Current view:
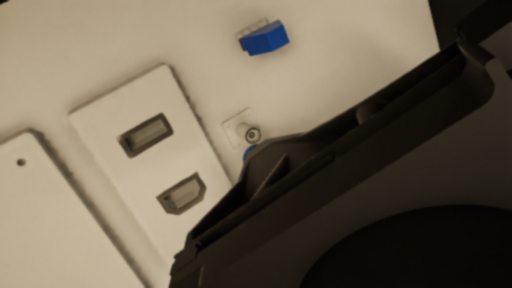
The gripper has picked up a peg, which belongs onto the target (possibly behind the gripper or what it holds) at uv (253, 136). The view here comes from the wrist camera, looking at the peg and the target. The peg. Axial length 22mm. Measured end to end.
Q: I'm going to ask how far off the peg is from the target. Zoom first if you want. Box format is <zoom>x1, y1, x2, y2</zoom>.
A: <zoom>190, 100, 290, 200</zoom>
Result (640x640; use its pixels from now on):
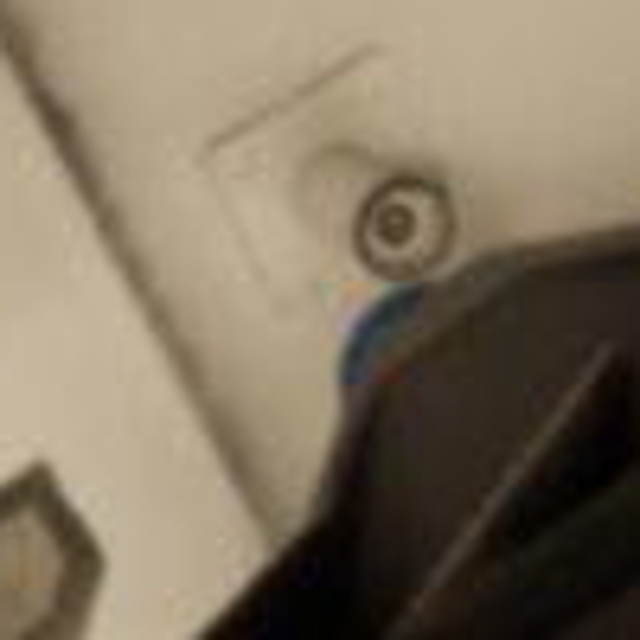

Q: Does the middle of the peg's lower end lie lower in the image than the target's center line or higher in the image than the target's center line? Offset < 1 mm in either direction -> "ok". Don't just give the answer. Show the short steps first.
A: Leading end at (429, 374), target at (406, 230)
Gap along the axis ≈ 13.5 mm
Pushed straight on, it lands at (361, 327)
Its miss has a component of 91.7 px toward the bottom of the picture
Scale that way ≈ 12.21 px/mm
Offset = 91.7 / 12.21 = 7.5 mm
Final answer: lower

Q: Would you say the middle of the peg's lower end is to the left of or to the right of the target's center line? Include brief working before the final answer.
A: Leading end at (429, 374), target at (406, 230)
Gap along the axis ≈ 13.5 mm
Pushed straight on, it lands at (361, 327)
Its miss has a component of 45.4 px left
Scale that way ≈ 11.78 px/mm
Offset = 45.4 / 11.78 = 3.9 mm
Final answer: left

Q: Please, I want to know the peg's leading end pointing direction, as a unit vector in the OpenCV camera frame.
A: [-0.31, -0.23, 0.92]

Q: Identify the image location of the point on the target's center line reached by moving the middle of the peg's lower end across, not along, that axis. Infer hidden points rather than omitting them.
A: (477, 271)
